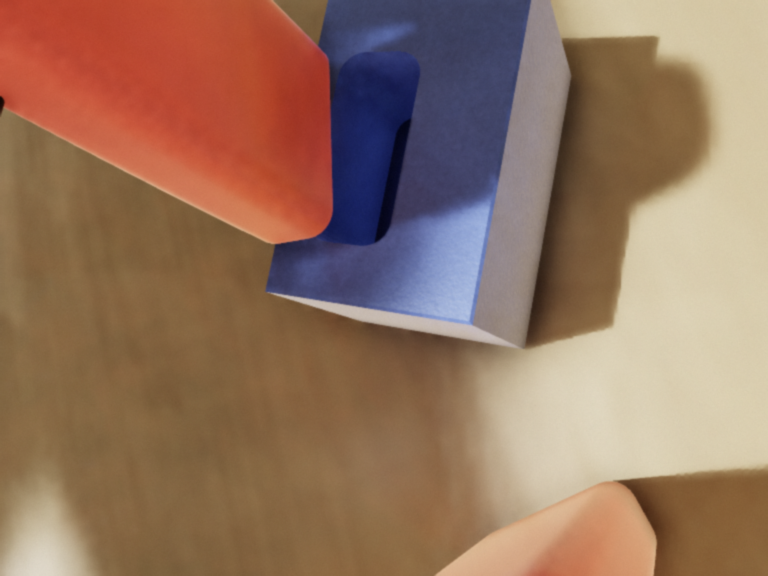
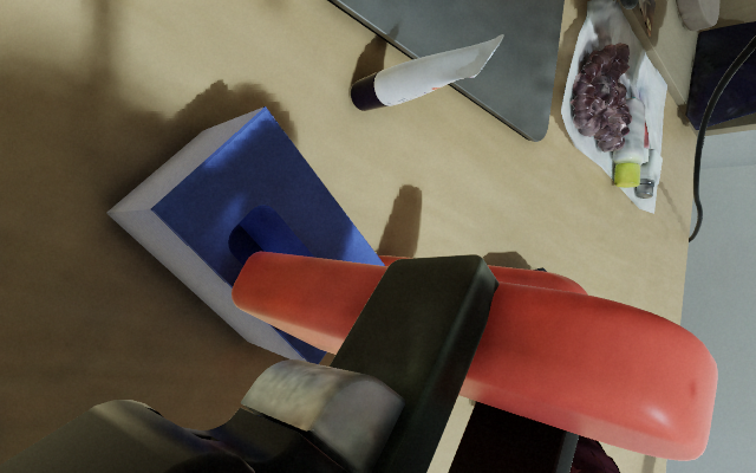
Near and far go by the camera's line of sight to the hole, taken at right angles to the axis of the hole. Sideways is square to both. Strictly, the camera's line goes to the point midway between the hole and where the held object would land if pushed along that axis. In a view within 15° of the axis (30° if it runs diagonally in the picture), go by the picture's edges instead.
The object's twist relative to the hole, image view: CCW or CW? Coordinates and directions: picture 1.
CCW
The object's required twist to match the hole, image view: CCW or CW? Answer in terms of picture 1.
CW
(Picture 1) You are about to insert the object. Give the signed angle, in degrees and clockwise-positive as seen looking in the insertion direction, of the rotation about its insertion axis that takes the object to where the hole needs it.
+15°
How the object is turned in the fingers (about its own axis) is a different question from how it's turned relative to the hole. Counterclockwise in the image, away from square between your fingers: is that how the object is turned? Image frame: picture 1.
Yes
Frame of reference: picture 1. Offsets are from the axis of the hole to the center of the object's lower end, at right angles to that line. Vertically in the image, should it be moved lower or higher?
Higher
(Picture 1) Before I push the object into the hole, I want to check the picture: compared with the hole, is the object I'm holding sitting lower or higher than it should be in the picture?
lower
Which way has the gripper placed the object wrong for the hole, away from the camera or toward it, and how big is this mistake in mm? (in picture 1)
Away from the camera, 6.4 mm.
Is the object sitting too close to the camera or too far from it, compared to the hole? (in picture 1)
Too far
